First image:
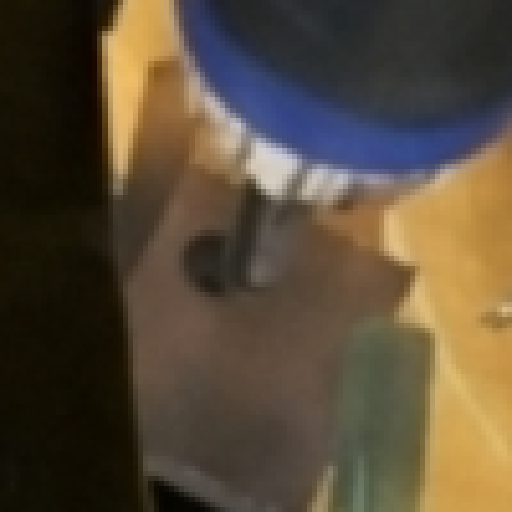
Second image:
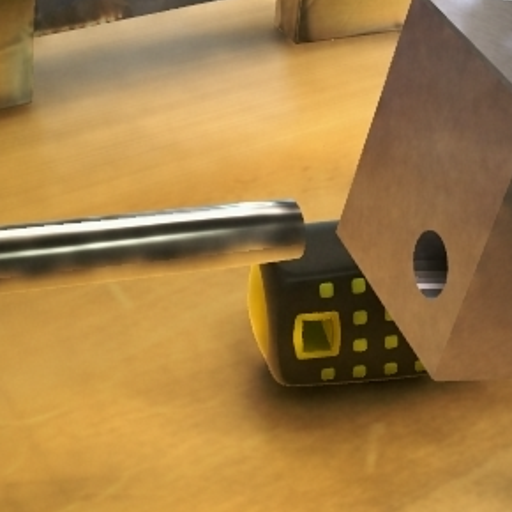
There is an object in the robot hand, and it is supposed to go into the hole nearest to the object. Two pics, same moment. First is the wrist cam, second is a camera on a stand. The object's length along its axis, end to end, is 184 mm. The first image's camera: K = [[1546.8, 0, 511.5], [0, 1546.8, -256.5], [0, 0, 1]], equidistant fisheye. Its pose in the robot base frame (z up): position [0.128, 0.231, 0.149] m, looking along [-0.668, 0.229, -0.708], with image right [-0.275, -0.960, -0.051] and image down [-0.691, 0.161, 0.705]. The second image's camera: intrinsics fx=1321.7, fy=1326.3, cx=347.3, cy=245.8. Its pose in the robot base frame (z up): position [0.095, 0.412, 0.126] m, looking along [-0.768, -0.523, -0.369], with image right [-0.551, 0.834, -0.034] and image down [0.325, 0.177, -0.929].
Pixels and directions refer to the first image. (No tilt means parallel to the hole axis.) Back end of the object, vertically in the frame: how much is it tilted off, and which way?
7°, up

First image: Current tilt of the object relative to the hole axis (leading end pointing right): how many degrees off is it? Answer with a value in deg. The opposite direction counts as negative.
-3

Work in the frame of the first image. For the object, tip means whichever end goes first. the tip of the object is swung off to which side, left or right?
left

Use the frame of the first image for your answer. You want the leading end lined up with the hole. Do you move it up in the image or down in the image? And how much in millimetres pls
3.4 mm up
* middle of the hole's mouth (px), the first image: (214, 264)
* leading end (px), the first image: (253, 264)
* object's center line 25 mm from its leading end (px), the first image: (283, 197)
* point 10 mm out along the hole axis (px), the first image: (219, 249)
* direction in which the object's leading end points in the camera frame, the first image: [-0.28, 0.60, 0.75]
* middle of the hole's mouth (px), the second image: (430, 264)
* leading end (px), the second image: (294, 228)
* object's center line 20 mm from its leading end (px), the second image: (144, 242)
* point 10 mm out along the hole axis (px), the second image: (364, 263)
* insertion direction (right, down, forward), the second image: [0.89, 0.02, 0.46]
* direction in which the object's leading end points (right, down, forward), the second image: [0.91, -0.09, 0.40]
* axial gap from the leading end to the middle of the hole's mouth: 18.7 mm
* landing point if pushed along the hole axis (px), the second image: (418, 232)
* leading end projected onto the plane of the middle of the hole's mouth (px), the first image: (242, 290)

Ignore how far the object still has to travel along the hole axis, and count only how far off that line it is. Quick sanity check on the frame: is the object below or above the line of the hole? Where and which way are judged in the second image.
Above

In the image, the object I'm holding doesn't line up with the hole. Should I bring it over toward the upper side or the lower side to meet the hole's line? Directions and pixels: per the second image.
lower

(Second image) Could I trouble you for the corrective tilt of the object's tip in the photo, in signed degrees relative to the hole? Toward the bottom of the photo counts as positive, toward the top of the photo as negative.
+6°

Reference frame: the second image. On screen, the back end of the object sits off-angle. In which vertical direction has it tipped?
Down
